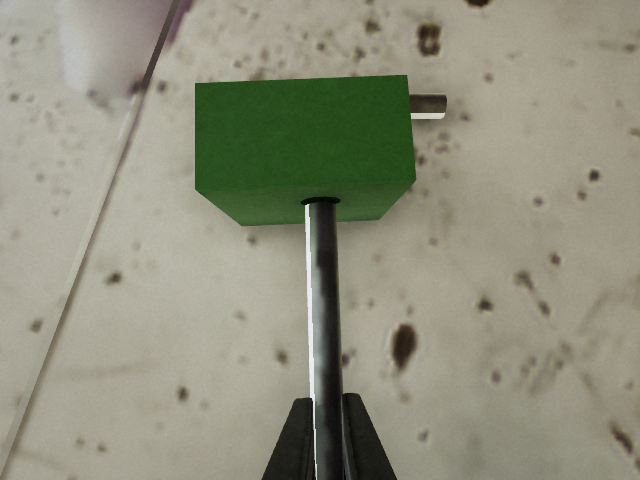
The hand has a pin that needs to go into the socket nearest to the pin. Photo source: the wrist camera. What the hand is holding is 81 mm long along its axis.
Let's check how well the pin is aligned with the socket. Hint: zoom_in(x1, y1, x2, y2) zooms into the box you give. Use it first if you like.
zoom_in(270, 180, 400, 310)
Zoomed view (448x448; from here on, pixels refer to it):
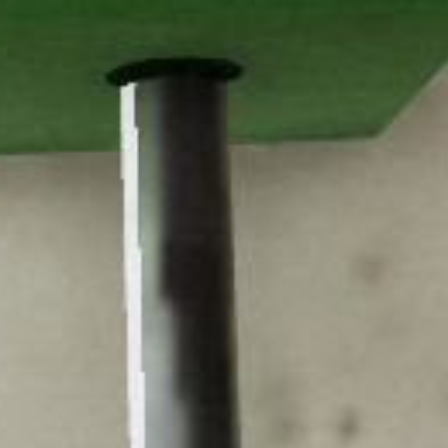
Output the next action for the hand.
It's lined up and straight, so guide it straight in.
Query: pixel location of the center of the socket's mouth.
(174, 75)
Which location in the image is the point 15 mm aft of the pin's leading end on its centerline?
(180, 266)
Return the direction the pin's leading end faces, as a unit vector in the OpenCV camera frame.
[-0.03, -0.99, 0.13]
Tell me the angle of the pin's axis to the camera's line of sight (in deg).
77°
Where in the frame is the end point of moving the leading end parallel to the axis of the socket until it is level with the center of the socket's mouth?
(173, 76)
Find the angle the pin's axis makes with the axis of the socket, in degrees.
1°
